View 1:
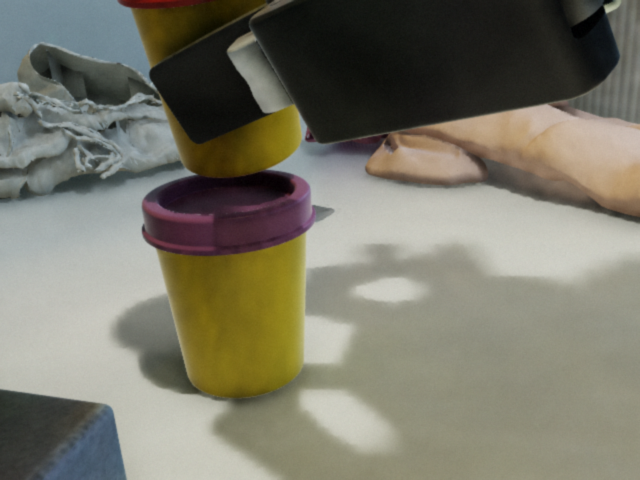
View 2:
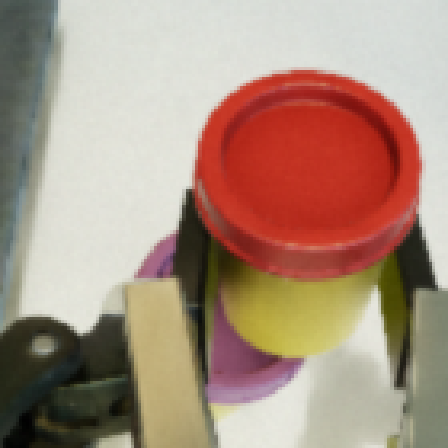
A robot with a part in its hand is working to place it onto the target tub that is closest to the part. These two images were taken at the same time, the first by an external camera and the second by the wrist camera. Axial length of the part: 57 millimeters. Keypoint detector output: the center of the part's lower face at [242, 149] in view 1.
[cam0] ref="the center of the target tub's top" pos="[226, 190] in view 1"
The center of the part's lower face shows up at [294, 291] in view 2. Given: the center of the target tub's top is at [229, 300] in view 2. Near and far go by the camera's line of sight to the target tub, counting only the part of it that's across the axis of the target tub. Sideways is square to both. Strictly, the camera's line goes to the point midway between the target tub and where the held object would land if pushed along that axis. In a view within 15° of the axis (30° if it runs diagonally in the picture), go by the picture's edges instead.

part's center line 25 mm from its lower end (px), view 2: [300, 239]
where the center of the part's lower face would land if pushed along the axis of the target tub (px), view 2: [285, 305]
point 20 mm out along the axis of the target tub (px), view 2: [248, 265]

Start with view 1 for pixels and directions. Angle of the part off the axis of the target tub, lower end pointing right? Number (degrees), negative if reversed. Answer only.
7

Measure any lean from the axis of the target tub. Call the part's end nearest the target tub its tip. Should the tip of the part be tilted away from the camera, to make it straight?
No
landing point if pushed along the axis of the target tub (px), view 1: [245, 176]
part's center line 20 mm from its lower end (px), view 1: [227, 84]

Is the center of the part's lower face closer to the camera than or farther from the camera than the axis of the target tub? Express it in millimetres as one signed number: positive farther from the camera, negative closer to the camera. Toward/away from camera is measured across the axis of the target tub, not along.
13.3

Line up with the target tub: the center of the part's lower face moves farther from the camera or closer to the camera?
closer

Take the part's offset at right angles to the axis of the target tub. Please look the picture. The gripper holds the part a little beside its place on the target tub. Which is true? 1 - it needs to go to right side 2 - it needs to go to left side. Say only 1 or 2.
2
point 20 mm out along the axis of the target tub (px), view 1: [218, 119]
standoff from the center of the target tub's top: 8.3 mm
